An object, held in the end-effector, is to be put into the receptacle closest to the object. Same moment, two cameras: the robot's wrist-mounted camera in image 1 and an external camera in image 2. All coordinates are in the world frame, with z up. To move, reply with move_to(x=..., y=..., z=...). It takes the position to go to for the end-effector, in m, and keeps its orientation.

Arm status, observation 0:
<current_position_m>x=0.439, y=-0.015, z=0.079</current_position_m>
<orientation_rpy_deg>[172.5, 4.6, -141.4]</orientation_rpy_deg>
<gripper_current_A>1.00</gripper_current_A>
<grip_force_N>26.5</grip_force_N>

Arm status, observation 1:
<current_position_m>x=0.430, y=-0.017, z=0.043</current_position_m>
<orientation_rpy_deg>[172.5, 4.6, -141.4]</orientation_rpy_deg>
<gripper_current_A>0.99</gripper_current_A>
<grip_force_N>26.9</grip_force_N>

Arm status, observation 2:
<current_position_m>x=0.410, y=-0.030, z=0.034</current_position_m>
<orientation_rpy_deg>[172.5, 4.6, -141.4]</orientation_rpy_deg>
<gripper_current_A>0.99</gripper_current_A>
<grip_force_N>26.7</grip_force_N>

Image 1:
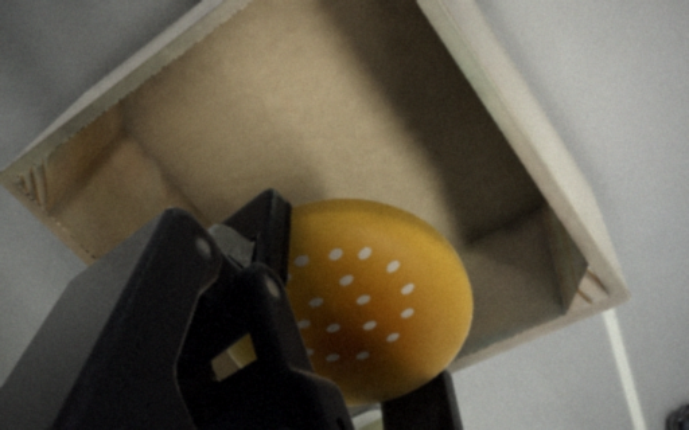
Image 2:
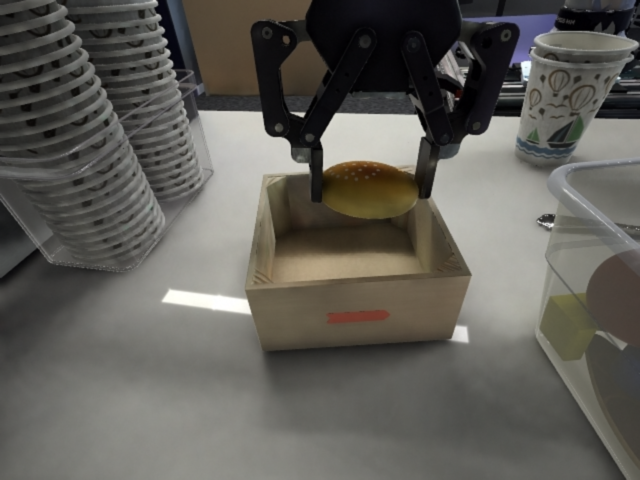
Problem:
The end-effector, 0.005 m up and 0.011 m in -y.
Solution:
move_to(x=0.410, y=-0.041, z=0.039)
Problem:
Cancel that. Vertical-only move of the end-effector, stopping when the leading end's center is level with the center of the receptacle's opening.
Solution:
move_to(x=0.410, y=-0.030, z=0.020)
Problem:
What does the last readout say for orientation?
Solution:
[172.5, 4.6, -141.4]
